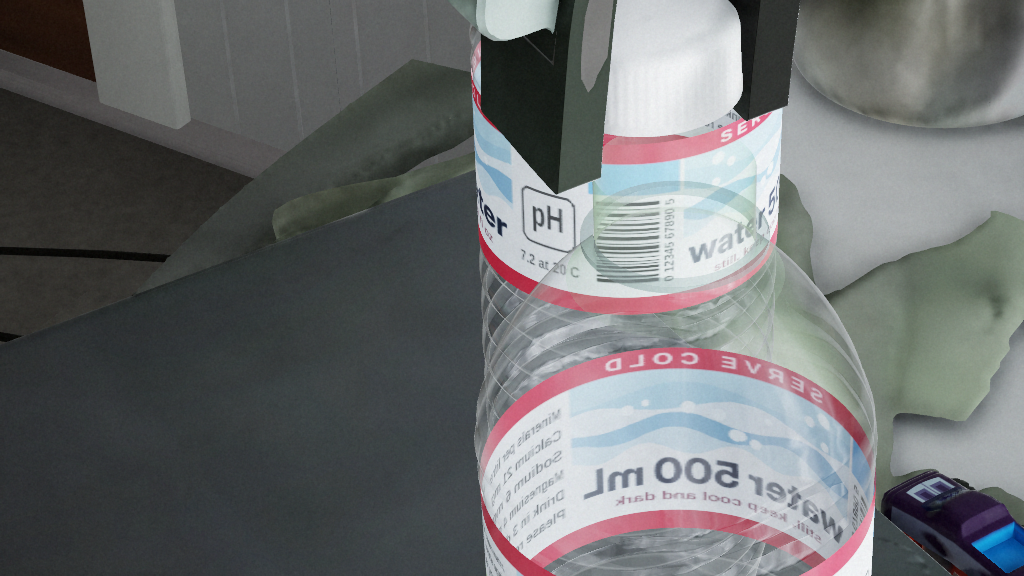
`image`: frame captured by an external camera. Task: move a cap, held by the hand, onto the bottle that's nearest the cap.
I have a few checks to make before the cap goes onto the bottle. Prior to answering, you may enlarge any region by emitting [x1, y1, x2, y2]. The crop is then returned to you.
[430, 20, 810, 400]
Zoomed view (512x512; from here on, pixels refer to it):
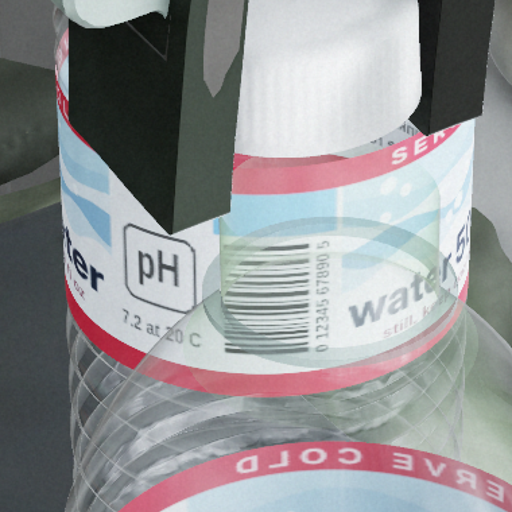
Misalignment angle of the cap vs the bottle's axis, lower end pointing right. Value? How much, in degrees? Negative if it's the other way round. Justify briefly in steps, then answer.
Lower end at (291, 90)
10 mm back along its center line: (288, 6)
If it were straight, that would be at (289, 7)
The difference has a component of 1.6 px left
At about 9.73 px/mm, that's 1.6 / 9.73 = 0.2 mm
Its back end leans asin(0.2 / 10) = 1° that way, so its lower end points right
So: 1
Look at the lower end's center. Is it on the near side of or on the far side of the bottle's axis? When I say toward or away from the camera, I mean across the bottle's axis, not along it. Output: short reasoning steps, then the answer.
Lower end at (291, 90), bottle at (329, 283)
Gap along the axis ≈ 25.2 mm
Pushed straight on, it lands at (294, 289)
Its miss has a component of 5.0 px to the near side
Scale that way ≈ 5.2 px/mm
Offset = 5.0 / 5.2 = 1.0 mm
So: Near side
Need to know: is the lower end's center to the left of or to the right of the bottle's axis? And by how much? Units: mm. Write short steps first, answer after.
Lower end at (291, 90), bottle at (329, 283)
Gap along the axis ≈ 25.2 mm
Pushed straight on, it lands at (294, 289)
Its miss has a component of 35.5 px left
Scale that way ≈ 9.17 px/mm
Offset = 35.5 / 9.17 = 3.9 mm
So: 3.9 mm left
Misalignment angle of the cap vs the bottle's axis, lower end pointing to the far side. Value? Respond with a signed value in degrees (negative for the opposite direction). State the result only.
-1
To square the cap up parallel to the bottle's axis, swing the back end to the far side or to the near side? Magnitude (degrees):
1 degree to the near side
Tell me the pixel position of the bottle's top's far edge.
(328, 213)
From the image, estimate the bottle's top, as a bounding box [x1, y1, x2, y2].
[203, 214, 457, 357]
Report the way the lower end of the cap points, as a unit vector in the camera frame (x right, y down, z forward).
[0.06, 0.82, 0.56]
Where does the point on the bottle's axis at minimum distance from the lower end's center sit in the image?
(328, 85)
